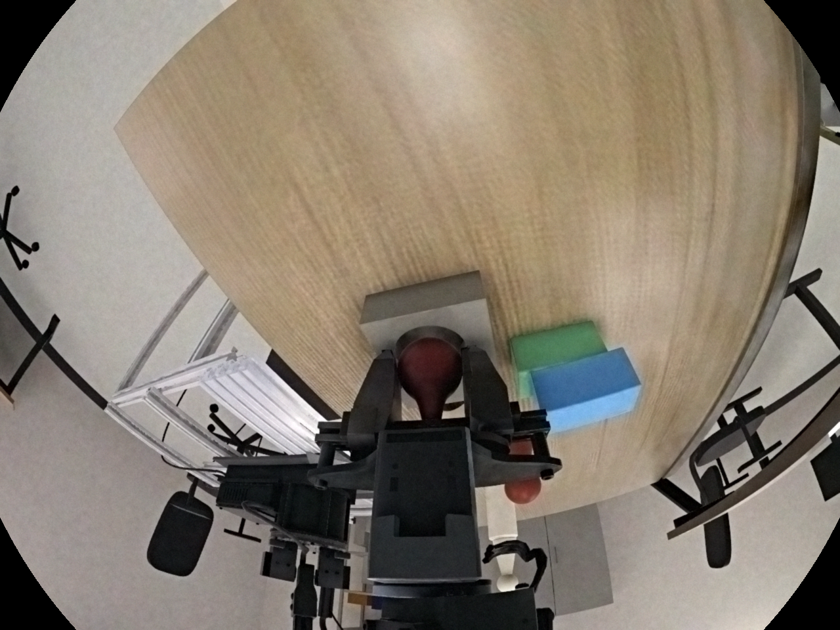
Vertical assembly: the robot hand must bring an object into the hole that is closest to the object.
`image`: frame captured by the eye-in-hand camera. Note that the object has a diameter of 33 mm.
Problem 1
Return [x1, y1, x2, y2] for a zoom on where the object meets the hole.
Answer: [350, 290, 510, 450]
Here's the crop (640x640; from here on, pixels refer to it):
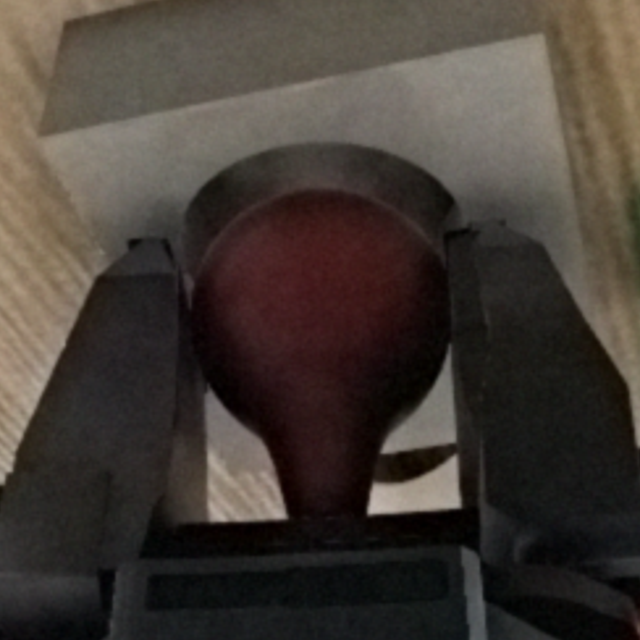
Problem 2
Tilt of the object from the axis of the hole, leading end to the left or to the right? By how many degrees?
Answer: Left, 1°
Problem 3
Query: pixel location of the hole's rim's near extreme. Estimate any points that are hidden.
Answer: (322, 142)
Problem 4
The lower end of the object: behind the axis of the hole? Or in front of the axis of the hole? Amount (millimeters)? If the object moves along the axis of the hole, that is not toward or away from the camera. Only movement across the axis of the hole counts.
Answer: In front, 2 mm
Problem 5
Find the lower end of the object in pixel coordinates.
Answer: (320, 266)
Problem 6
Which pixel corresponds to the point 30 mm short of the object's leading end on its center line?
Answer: (325, 450)
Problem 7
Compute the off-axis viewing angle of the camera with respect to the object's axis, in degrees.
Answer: 45°
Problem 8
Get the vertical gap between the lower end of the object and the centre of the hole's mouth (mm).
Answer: 5 mm
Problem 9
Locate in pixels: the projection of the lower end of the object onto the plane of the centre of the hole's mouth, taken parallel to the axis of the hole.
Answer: (320, 238)
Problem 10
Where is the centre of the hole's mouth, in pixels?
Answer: (323, 247)
